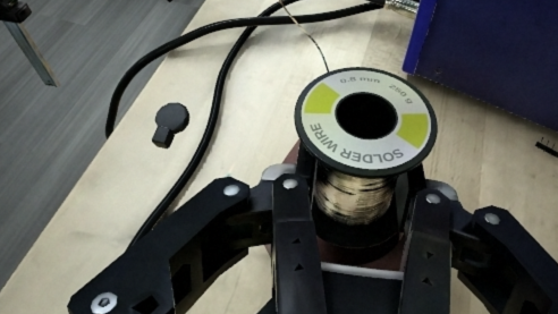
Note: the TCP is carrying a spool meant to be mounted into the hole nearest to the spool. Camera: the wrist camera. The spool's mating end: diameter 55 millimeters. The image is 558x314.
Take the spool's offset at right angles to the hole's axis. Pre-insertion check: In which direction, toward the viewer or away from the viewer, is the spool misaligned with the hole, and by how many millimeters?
Away from the viewer, 3.5 mm
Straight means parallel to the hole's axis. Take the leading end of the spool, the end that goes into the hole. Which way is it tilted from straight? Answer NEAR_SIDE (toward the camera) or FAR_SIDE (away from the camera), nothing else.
NEAR_SIDE
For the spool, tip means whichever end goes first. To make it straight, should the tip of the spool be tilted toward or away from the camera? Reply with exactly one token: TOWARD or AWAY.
AWAY
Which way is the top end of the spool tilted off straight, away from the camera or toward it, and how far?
Away from the camera, 7.7 degrees
